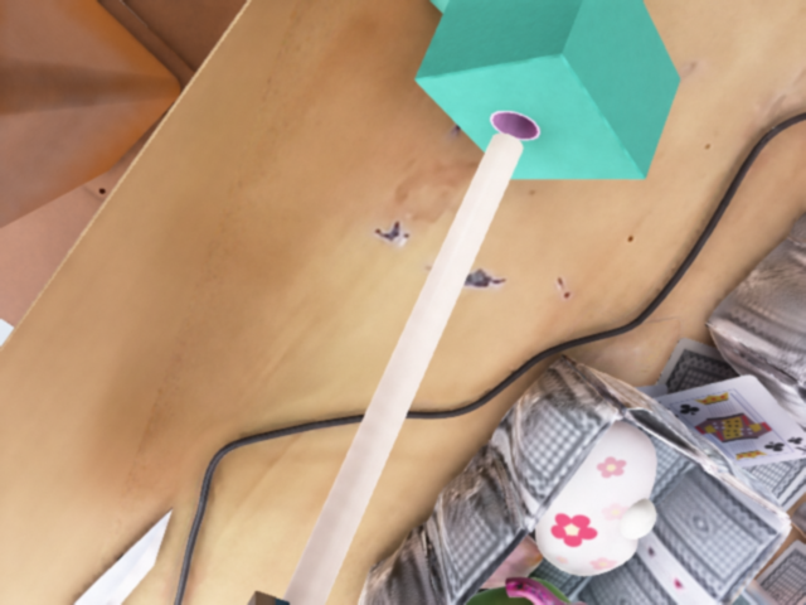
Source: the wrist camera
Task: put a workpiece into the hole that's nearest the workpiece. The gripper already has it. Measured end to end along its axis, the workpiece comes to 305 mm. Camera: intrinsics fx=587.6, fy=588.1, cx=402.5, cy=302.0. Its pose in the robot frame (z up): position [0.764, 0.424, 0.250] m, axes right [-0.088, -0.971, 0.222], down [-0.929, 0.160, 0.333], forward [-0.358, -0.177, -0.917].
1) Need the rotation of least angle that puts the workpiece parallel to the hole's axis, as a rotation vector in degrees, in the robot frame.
[-2, -5, 3]
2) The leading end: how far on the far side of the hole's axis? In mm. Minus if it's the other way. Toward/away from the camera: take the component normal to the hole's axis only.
-0.6
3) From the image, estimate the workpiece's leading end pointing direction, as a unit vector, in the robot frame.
[0.69, -0.56, -0.45]
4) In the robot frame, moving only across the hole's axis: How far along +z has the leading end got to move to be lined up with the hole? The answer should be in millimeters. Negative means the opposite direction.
-0.4
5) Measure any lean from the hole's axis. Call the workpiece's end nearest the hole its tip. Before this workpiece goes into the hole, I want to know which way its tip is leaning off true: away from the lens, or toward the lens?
Away from the lens
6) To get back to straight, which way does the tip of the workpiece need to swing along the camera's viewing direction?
Toward the camera
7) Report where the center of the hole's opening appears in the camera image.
(514, 126)
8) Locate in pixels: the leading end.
(507, 143)
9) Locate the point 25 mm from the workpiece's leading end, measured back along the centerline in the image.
(480, 208)
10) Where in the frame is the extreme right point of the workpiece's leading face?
(523, 149)
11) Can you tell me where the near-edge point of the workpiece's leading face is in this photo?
(511, 134)
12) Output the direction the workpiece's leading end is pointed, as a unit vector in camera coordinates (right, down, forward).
[0.39, -0.88, 0.27]
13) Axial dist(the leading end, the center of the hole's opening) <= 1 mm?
no
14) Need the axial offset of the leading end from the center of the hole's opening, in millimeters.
6.9
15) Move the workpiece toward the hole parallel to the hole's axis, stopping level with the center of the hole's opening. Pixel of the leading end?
(514, 125)
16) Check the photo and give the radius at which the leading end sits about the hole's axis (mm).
0.6
